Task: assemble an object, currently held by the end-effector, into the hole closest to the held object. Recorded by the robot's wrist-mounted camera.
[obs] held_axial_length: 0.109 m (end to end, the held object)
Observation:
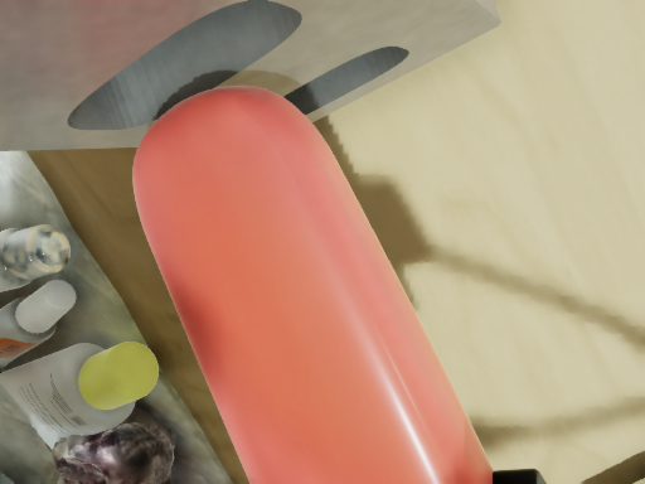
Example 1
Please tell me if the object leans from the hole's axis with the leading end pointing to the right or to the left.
Left
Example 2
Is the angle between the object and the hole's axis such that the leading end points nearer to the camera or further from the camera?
Nearer
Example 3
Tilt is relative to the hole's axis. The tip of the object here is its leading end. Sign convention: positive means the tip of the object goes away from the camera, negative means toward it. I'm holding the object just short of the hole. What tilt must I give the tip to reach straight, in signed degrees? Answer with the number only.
5
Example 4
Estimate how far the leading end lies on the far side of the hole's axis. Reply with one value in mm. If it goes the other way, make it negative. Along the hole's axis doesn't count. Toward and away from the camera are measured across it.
3.8
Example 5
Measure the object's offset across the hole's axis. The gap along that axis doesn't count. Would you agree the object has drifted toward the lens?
No
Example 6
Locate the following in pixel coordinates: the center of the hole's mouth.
(180, 75)
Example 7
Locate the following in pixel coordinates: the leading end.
(191, 101)
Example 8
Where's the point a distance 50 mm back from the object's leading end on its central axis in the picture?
(322, 384)
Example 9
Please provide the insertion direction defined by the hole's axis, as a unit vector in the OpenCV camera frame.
[-0.35, -0.94, 0.01]
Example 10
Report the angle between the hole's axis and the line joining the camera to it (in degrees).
69 deg
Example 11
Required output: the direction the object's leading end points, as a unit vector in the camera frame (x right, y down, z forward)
[-0.41, -0.91, -0.09]
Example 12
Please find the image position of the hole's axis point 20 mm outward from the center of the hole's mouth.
(226, 200)
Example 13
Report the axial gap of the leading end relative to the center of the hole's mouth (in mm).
3.0 mm
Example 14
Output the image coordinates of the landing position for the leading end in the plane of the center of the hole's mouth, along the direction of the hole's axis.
(184, 83)
